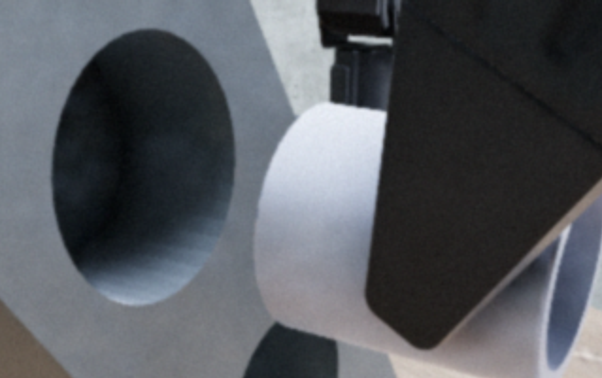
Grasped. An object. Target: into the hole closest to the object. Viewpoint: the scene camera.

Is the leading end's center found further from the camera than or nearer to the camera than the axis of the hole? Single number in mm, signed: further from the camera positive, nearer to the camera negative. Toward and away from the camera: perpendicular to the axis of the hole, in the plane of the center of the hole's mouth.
14.2
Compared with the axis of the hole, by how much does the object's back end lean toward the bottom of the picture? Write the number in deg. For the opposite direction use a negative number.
1.5
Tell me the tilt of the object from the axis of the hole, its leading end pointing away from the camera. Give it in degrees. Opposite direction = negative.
-3.1
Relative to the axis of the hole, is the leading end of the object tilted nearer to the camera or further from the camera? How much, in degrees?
3.1 degrees nearer
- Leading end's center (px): (312, 218)
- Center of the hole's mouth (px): (155, 172)
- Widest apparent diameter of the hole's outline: 276 px
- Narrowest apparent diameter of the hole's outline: 183 px
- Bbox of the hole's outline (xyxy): [52, 29, 235, 305]
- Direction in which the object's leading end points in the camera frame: [-0.90, -0.25, 0.36]
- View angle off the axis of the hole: 49.7 degrees
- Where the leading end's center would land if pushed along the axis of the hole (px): (211, 199)
